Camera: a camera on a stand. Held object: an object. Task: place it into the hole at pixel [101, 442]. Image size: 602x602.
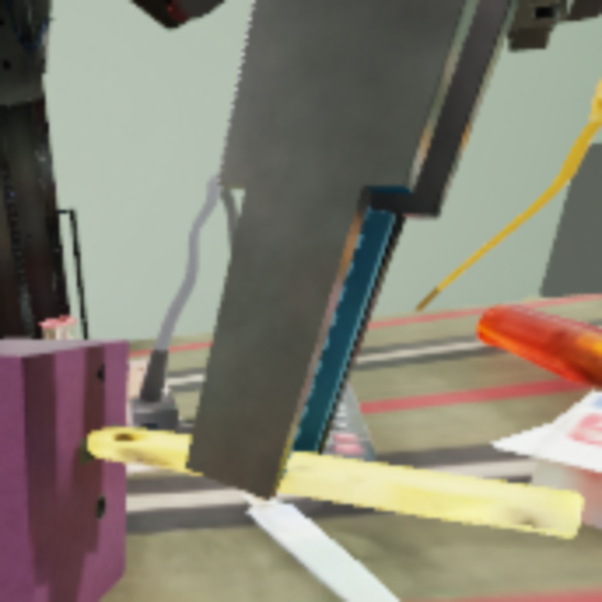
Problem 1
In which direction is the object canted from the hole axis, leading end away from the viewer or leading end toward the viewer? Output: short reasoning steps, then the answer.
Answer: If it were straight, the object would be seen about 64° from end-on
It's seen about 57° from end-on
Its back end leans 64 - 57 = 7° toward the viewer, so its leading end points away from the viewer
=> Away
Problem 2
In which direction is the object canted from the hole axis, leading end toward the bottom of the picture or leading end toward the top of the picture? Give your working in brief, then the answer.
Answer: Leading end at [93, 438]
50 mm back along its center line: [303, 472]
If it were straight, that would be at [310, 464]
The difference has a component of 9.0 px toward the bottom of the picture
At about 4.96 px/mm, that's 9.0 / 4.96 = 1.8 mm
Its back end leans asin(1.8 / 50) = 2° that way, so its leading end points toward the top of the picture
=> Up
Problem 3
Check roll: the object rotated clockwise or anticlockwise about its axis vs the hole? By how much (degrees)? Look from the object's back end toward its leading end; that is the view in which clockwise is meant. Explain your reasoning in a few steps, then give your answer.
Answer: Across its leading end, its midline runs from [93, 430] to [93, 446]
Matched to the hole, that would run from [93, 430] to [93, 446]
So it's rolled about 0°
=> 0 degrees
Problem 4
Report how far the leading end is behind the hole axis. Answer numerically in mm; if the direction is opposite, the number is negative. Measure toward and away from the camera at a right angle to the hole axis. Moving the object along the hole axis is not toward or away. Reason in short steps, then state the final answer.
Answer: Leading end at [93, 438], hole at [101, 442]
Gap along the axis ≈ 1.4 mm
Pushed straight in, it lands at [88, 437]
Its miss has a component of 12.8 px toward the viewer
Scale that way ≈ 1.66 px/mm
Offset = 12.8 / 1.66 = 7.7 mm
=> -7.7
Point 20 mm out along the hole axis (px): [173, 451]
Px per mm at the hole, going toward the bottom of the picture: 3.7
